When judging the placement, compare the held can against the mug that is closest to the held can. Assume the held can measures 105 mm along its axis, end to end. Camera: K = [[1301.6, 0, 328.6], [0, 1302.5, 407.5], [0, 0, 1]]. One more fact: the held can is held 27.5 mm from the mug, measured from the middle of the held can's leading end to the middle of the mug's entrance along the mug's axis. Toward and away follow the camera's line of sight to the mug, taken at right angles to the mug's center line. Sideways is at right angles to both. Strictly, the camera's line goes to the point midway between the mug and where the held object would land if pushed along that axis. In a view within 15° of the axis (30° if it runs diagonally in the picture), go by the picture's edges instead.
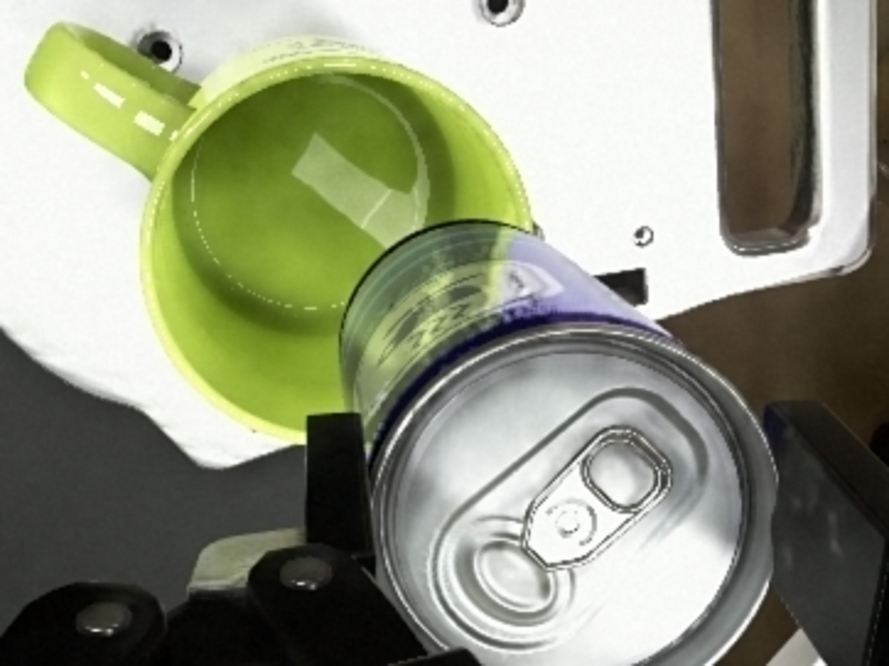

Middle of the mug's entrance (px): (339, 262)
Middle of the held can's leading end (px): (468, 348)
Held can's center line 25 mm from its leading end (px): (485, 378)
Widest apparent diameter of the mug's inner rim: 372 px
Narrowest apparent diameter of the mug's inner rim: 362 px
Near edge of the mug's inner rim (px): (249, 93)
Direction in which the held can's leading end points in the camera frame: [-0.02, -0.26, 0.97]
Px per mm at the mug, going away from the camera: 4.5
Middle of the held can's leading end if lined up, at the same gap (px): (351, 293)
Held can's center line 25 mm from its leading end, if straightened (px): (492, 387)
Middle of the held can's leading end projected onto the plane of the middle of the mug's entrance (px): (445, 313)
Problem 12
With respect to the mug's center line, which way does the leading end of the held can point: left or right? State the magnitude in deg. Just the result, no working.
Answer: 1 degree right
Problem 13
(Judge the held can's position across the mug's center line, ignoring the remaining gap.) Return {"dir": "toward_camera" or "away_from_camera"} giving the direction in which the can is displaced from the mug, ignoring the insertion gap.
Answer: {"dir": "away_from_camera"}
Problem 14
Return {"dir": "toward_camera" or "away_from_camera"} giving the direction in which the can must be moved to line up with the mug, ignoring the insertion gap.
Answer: {"dir": "toward_camera"}
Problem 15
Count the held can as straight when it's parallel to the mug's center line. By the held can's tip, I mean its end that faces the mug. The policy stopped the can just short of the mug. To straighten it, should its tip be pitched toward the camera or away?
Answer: Its tip should be pitched toward the camera.
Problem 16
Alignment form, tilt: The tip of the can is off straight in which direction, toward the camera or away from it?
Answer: The tip is off straight by 5° away from the camera.
